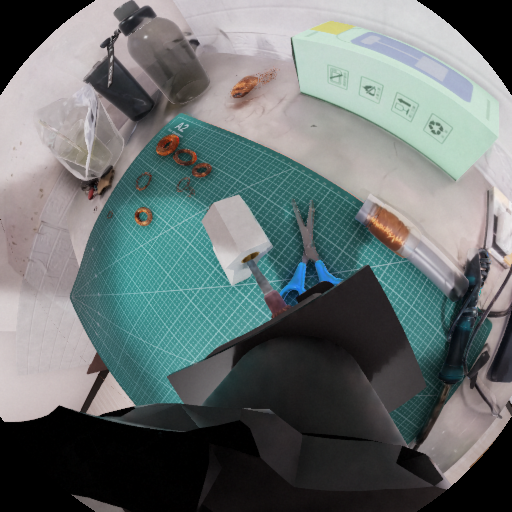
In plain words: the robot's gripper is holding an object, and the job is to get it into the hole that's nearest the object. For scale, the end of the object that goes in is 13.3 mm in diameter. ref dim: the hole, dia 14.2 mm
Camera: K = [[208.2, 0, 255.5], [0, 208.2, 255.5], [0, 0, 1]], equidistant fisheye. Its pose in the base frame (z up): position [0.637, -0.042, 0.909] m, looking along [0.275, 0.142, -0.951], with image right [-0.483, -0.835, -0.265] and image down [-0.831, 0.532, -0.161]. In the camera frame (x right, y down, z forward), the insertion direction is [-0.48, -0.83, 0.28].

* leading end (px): (249, 260)
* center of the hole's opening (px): (250, 257)
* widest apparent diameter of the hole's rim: 18 px
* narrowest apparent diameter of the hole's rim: 5 px
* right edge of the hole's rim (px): (258, 253)
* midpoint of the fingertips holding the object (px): (299, 336)
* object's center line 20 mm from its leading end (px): (262, 282)
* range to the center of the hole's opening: 16.7 cm
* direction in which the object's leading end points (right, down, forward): [-0.52, -0.84, 0.15]
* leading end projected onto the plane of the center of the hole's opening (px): (248, 258)
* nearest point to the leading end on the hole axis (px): (251, 259)
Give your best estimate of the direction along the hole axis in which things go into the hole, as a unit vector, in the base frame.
[1.00, 0.00, 0.00]
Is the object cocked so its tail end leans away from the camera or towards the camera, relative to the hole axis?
away
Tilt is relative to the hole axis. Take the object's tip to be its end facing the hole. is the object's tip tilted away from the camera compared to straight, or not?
no
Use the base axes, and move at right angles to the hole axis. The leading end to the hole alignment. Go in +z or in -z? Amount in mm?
Hard to tell from this view: probably between 7.0 mm -z and 4.0 mm +z. A closer look or another angle would help.
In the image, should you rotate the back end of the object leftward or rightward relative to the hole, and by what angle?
Leftward, 2°
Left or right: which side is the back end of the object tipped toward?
Right
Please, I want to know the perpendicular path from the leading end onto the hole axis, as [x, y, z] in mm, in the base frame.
[0.0, -2.1, 0.1]
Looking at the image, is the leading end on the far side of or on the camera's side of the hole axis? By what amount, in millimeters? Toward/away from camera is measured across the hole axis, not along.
Unclear from this view: somewhere between 10.0 mm to the camera's side and 3.0 mm to the far side. A closer look or another angle would help.
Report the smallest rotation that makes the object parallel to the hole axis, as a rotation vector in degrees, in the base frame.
[0, 8, -1]
